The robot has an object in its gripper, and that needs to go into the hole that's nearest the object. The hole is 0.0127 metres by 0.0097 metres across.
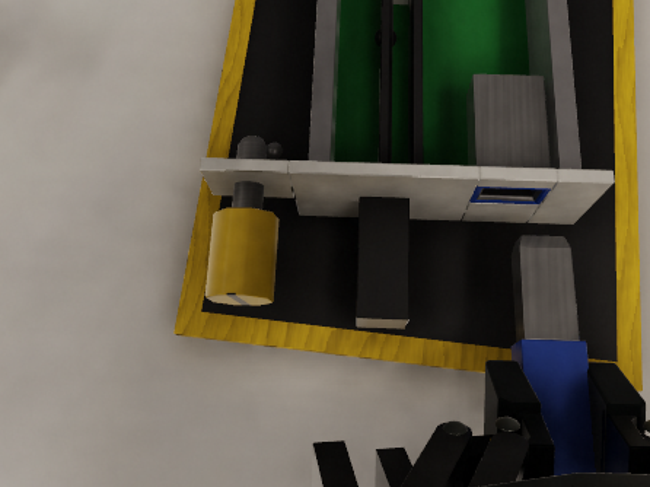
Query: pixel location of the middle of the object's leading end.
[539, 239]
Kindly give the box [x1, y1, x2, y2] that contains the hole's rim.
[477, 188, 543, 202]
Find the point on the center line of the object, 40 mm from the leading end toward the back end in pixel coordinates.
[553, 427]
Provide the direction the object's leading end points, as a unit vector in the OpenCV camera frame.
[0.03, -0.90, 0.44]
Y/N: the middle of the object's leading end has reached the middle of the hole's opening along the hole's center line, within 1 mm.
No
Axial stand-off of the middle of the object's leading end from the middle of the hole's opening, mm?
8.9 mm
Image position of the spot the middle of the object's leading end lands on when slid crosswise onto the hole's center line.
[511, 234]
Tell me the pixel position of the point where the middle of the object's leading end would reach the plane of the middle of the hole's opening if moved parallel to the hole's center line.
[537, 201]
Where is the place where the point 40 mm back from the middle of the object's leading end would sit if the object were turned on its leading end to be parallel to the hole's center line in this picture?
[551, 427]
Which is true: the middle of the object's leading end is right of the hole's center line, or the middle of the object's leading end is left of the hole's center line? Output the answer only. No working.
Right
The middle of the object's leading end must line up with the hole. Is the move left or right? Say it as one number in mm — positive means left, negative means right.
6.3
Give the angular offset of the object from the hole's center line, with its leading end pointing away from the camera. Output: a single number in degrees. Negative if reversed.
0
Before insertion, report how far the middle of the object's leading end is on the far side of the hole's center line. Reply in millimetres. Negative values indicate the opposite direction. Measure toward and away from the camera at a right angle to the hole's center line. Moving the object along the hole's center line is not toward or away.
5.1
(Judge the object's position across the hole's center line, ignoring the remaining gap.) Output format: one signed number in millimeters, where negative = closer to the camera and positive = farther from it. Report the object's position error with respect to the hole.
5.1
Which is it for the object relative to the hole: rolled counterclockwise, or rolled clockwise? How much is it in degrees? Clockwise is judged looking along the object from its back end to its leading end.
Clockwise, 1 degree
